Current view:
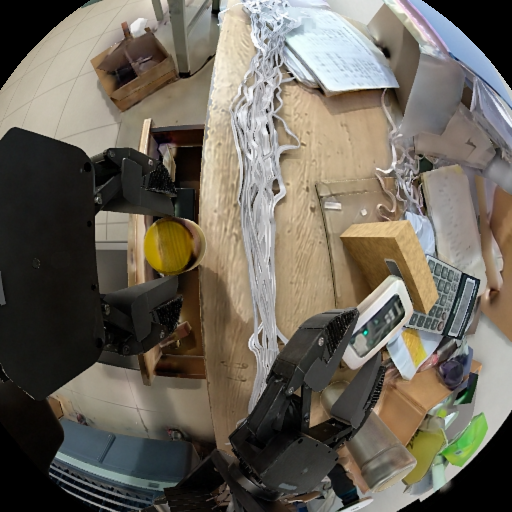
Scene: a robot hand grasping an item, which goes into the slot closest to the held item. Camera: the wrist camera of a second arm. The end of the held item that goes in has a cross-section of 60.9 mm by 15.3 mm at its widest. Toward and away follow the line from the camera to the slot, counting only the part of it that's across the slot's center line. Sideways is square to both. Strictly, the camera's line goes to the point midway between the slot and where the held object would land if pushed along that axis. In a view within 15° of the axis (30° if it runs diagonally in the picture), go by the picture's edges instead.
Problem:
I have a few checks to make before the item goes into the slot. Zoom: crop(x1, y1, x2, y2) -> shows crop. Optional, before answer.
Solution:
crop(300, 240, 470, 410)
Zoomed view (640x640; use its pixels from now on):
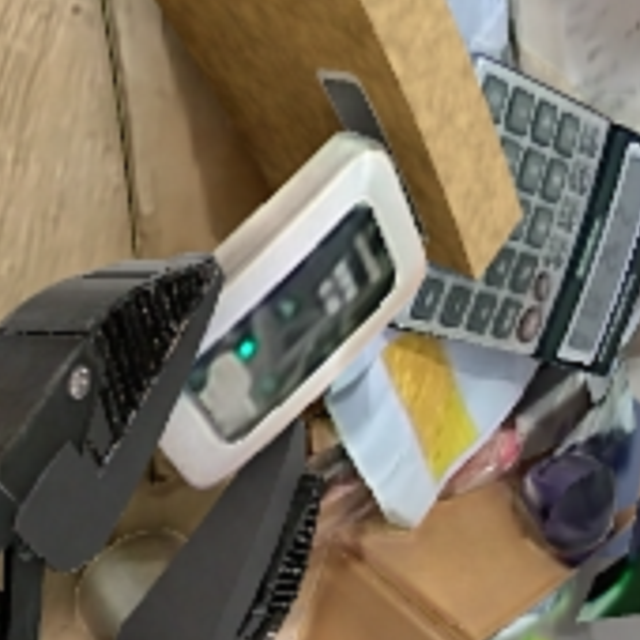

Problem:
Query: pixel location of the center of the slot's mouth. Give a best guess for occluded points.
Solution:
(377, 160)

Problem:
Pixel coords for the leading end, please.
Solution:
(395, 198)

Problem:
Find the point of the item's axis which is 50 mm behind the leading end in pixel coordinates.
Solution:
(279, 318)

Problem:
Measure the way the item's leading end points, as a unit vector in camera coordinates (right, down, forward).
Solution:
[0.78, -0.62, 0.00]

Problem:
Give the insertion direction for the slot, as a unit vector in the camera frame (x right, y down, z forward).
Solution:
[0.77, -0.64, 0.05]

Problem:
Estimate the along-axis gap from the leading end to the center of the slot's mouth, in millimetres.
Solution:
4 mm

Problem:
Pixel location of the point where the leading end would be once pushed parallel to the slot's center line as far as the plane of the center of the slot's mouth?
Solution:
(403, 188)

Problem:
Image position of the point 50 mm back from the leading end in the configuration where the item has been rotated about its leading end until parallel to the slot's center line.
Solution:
(285, 324)

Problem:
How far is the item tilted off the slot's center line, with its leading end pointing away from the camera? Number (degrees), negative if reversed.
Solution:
-1.4

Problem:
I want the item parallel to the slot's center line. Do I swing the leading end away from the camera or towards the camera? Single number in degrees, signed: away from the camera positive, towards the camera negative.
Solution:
1.4

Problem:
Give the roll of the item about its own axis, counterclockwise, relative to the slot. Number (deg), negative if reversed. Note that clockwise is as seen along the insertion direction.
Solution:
-1.8
